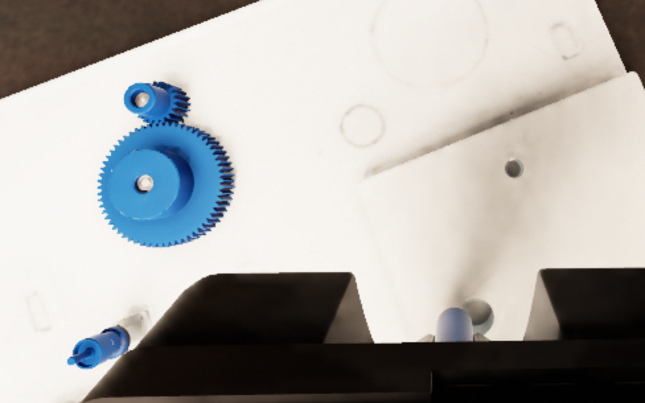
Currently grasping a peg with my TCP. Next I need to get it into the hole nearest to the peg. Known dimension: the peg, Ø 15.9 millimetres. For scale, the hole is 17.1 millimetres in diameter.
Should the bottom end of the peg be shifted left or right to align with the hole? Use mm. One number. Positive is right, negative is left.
10.0

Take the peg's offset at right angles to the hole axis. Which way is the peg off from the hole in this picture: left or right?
left

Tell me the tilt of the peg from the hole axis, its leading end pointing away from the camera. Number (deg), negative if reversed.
-1

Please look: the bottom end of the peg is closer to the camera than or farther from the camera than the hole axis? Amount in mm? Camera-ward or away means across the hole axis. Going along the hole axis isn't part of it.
Closer, 0.5 mm

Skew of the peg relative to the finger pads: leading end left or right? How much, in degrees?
0 deg
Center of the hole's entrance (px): (475, 317)
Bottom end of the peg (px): (454, 325)
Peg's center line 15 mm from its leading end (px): (454, 338)
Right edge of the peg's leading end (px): (472, 324)
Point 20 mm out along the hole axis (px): (477, 332)
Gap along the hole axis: 11.0 mm
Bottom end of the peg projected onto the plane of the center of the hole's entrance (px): (454, 317)
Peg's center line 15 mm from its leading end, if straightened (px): (453, 338)
